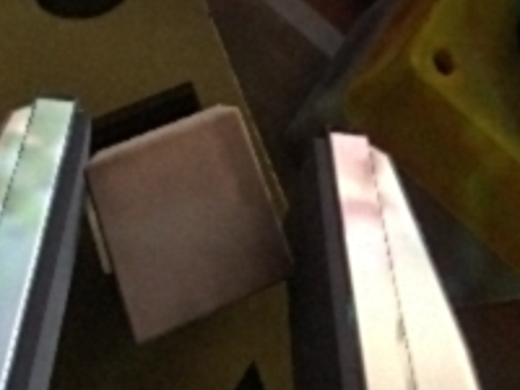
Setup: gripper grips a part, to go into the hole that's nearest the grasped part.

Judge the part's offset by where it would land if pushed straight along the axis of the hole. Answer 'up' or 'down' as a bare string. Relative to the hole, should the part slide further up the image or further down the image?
up
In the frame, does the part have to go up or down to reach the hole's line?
It has to go up in the frame.
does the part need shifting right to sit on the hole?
no
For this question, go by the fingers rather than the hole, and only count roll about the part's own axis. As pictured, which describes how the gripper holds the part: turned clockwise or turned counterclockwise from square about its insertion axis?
It's held turned counterclockwise from square.
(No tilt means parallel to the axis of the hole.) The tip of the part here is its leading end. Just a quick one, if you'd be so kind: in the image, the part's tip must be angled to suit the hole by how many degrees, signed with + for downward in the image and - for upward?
+9°
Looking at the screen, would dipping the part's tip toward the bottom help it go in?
Yes
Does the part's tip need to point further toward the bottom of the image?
Yes
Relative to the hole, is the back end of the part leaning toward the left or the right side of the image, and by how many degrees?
Toward the right side, 4 degrees
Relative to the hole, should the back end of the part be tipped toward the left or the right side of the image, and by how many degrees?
Toward the left side, 4 degrees
